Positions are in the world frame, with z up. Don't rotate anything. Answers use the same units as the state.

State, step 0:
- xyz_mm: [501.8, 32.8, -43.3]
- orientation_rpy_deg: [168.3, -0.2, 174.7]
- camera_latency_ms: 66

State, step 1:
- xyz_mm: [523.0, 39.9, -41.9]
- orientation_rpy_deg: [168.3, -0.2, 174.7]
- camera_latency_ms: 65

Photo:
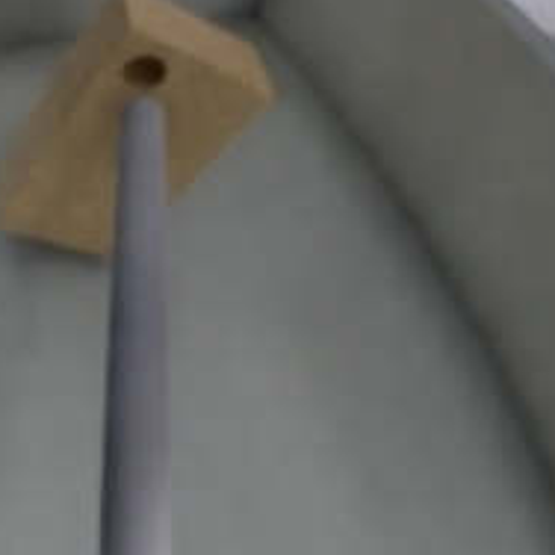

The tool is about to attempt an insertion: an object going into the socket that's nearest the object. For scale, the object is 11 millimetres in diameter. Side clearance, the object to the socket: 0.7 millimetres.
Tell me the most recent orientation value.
[168.3, -0.2, 174.7]
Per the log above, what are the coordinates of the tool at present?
[523.0, 39.9, -41.9]
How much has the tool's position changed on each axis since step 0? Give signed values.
[21.2, 7.1, 1.4]
